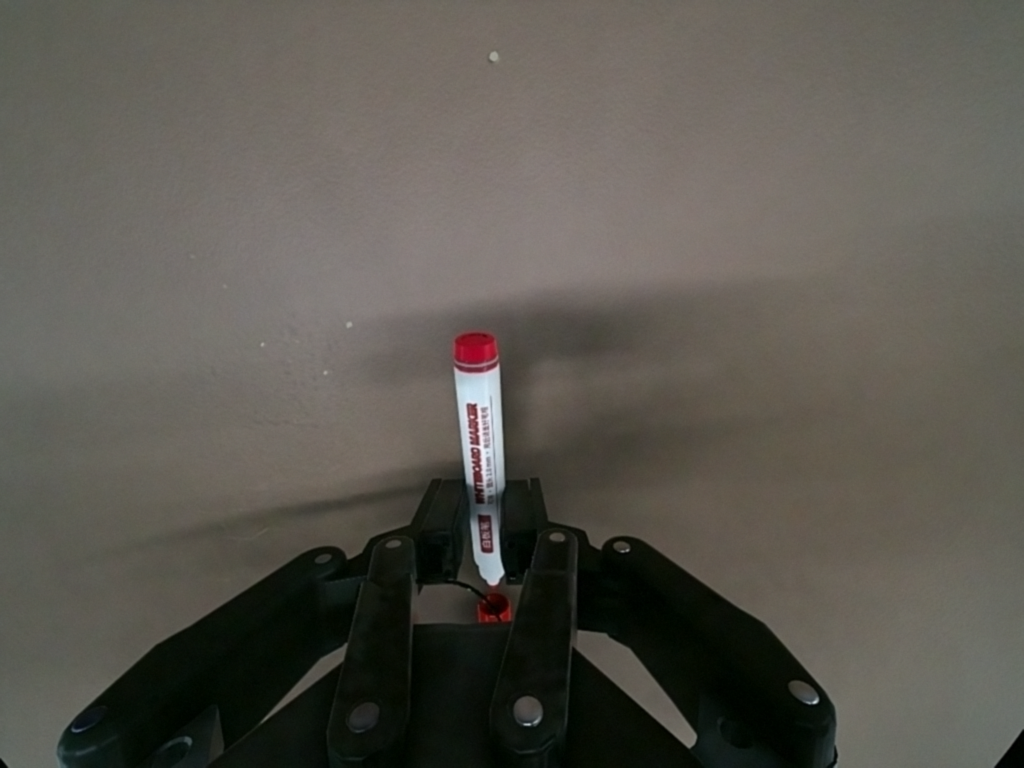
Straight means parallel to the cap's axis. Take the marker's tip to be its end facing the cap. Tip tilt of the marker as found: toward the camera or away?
As found, the tip is tilted 15° away from the camera.
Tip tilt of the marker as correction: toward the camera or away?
As correction, the tip should be tilted 15° toward the camera.
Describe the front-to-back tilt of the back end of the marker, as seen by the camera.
Leaning toward the camera
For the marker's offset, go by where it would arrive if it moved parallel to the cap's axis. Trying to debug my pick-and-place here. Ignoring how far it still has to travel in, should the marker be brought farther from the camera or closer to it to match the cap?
Farther
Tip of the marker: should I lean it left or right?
Left.
